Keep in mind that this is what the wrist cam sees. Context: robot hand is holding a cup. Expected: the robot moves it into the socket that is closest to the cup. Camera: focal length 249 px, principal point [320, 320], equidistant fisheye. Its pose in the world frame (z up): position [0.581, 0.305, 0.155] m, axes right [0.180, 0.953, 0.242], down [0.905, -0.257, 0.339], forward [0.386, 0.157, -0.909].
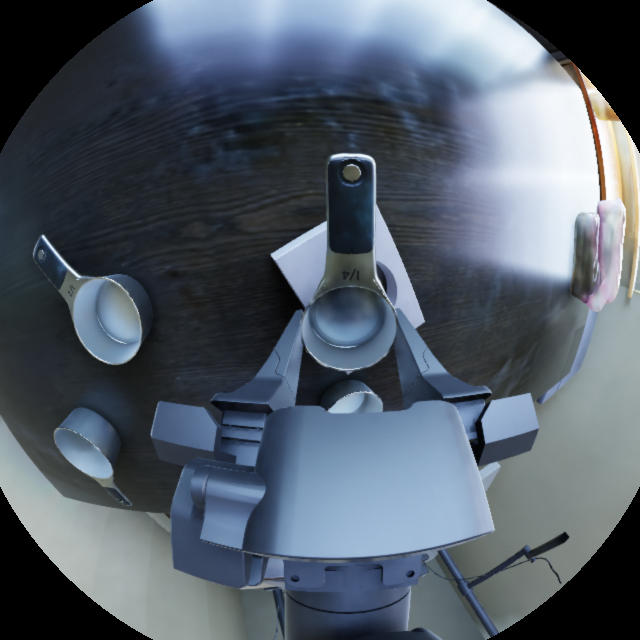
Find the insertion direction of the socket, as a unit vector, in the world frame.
[0.00, 0.00, -1.00]
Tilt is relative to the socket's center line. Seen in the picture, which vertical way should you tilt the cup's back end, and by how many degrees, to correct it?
Up, 6°
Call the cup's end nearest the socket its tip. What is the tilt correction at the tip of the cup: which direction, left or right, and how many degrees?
Left, 16°
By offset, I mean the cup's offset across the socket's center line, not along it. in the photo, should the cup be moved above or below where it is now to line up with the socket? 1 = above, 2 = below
1
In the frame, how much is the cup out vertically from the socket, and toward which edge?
7.0 mm, toward the bottom edge
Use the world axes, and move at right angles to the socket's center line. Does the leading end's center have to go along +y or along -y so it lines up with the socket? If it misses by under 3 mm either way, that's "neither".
+y
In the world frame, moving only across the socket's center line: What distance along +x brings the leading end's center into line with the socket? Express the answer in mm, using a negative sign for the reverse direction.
-3.5
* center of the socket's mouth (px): [364, 297]
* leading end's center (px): [347, 313]
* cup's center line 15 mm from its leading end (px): [348, 323]
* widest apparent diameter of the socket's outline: 76 px
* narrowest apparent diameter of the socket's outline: 67 px
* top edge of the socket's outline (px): [366, 258]
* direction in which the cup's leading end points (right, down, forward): [0.04, -0.45, 0.89]
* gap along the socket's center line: 13.9 mm
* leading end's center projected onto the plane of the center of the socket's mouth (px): [340, 307]
